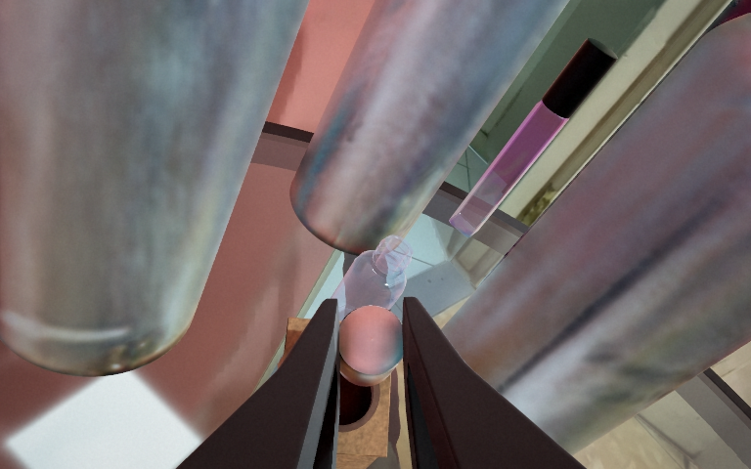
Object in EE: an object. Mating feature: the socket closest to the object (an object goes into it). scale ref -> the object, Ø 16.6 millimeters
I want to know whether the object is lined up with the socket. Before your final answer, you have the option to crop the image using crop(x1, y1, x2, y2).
crop(240, 240, 450, 450)
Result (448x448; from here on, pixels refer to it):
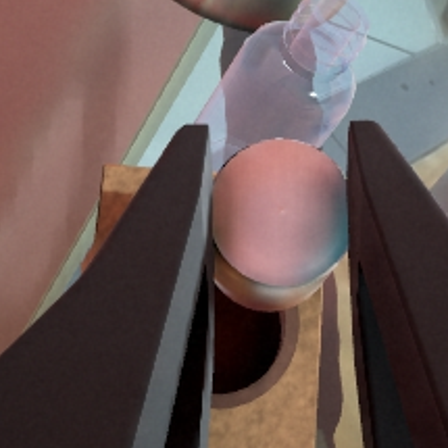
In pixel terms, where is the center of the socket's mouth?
(218, 323)
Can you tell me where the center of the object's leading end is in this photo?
(268, 244)
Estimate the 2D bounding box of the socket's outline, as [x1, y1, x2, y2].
[151, 255, 285, 393]
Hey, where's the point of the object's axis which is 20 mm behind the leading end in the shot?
(280, 214)
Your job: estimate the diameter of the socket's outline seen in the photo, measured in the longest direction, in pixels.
140 px
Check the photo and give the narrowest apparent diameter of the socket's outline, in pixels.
133 px
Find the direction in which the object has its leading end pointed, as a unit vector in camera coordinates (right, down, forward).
[-0.08, 0.38, 0.92]
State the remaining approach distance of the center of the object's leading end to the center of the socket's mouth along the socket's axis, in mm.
Unclear when looking along the axis: roughly 6 to 23 mm. A look from the side would settle it.
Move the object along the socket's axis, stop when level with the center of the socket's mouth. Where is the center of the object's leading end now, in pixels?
(263, 263)
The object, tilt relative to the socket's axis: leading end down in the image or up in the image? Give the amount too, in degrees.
down, 1°
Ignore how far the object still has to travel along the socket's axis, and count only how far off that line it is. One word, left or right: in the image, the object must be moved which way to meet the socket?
left
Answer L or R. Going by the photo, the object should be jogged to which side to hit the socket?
L
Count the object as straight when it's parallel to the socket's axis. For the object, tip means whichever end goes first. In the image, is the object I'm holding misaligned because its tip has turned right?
No
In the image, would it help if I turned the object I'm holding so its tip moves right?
Yes
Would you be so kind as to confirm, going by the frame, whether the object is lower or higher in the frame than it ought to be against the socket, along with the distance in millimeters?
Higher, 8.2 mm
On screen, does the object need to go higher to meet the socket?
No
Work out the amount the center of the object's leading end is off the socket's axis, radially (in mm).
10.3 mm
